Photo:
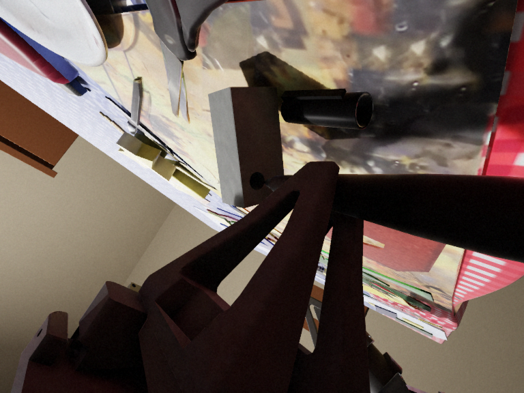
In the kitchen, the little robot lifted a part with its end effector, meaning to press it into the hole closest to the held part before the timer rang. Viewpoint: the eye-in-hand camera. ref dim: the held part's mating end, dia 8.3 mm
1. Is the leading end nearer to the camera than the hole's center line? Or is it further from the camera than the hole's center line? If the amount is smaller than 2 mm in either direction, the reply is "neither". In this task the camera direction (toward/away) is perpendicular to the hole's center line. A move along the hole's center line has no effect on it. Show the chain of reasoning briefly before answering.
Leading end at (264, 182), hole at (257, 181)
Gap along the axis ≈ 2.3 mm
Pushed straight in, it lands at (261, 181)
Its miss has a component of 4.7 px further from the camera
Scale that way ≈ 1.59 px/mm
Offset = 4.7 / 1.59 = 3.0 mm
=> Further
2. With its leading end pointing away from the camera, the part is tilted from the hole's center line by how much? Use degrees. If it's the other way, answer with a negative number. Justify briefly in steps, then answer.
Leading end at (264, 182)
50 mm back along its center line: (331, 191)
If it were straight, that would be at (343, 192)
The difference has a component of 10.8 px nearer to the camera
At about 1.77 px/mm, that's 10.8 / 1.77 = 6.1 mm
Its tail end leans asin(6.1 / 50) = 7° that way, so its leading end points further from the camera
=> +7
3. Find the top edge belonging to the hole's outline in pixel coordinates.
(258, 171)
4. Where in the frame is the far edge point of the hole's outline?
(264, 181)
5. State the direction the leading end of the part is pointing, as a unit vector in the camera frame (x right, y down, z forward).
[-0.49, -0.11, 0.87]
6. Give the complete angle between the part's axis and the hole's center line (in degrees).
7°
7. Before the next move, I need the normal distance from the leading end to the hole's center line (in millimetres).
3.0 mm
